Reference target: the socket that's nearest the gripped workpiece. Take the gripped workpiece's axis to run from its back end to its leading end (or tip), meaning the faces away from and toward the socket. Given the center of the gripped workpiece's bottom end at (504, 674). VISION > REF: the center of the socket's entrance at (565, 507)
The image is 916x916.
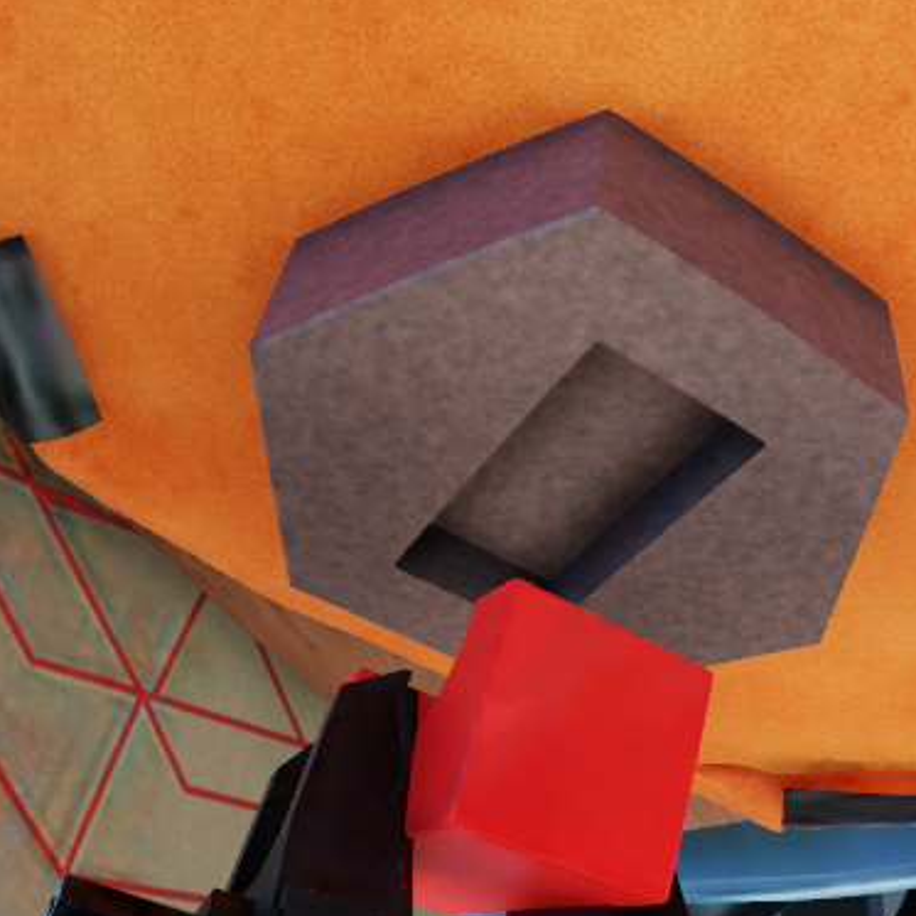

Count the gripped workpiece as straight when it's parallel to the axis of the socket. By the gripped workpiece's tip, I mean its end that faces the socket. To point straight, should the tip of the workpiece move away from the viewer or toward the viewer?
away

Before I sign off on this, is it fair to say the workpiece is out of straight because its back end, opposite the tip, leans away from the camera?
Yes

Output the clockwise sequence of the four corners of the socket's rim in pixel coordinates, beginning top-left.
(597, 339), (768, 444), (541, 636), (392, 566)

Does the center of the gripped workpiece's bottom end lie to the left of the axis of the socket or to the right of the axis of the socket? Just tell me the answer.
left

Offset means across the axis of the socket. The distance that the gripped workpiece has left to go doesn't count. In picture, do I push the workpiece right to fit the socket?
Yes

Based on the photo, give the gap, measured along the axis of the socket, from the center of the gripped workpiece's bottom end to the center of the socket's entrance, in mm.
31.1 mm

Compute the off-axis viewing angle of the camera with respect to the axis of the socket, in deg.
46°

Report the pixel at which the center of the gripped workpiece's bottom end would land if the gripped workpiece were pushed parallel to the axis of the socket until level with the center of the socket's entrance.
(527, 511)

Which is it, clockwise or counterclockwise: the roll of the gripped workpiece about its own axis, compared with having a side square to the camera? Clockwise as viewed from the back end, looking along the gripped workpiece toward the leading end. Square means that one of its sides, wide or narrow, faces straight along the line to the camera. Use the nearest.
clockwise

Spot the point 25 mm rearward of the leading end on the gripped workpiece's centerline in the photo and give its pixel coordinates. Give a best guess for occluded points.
(458, 848)

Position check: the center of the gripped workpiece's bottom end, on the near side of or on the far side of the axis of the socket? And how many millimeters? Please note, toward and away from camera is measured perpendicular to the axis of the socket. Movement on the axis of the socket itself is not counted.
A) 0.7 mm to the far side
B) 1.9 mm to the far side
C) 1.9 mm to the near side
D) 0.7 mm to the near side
B

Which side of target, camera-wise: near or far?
Far.

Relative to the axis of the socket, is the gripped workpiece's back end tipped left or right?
left

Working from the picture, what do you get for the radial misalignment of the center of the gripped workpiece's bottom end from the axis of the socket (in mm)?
6.0 mm
